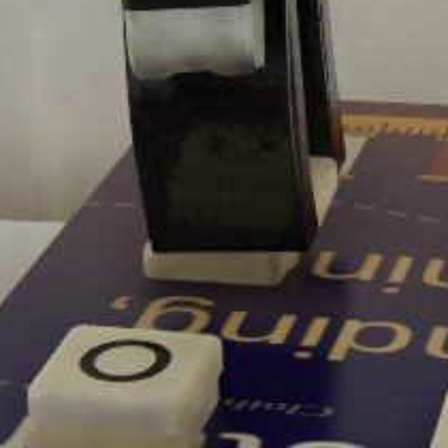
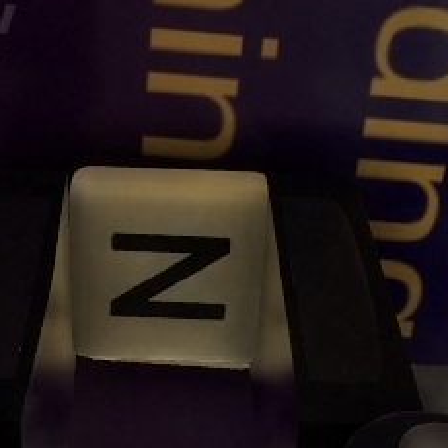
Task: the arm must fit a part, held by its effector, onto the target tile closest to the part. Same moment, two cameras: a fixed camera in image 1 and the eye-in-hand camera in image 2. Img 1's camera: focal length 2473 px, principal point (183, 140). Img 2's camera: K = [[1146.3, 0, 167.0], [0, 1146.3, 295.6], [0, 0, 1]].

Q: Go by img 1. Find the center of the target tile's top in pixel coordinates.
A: (225, 226)

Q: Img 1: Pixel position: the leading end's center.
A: (259, 207)

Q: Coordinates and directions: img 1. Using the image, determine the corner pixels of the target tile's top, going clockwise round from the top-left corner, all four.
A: (175, 197), (308, 204), (278, 257), (138, 248)

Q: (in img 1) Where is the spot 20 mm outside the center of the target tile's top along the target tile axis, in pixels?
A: (220, 89)

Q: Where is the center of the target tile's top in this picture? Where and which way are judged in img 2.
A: (174, 288)

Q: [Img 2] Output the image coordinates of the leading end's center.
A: (169, 258)

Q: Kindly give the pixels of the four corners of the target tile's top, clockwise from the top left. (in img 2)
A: (84, 194), (279, 208), (257, 374), (77, 362)

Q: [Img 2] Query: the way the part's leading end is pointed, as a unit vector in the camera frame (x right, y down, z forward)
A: [0.01, -0.47, 0.88]

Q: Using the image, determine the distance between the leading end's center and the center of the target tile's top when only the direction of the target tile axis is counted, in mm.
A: 2.7 mm

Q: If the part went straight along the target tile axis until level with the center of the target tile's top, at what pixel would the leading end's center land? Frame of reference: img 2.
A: (169, 246)

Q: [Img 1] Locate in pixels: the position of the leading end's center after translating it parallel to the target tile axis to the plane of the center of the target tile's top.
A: (259, 225)

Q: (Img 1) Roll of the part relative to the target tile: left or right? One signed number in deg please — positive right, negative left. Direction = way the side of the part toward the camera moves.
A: +2

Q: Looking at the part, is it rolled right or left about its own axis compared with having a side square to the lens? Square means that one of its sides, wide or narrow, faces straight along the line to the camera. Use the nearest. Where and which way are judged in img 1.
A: left

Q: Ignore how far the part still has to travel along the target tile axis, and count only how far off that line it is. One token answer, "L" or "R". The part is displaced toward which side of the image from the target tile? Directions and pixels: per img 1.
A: R

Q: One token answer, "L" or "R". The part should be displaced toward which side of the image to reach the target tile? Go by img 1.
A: L
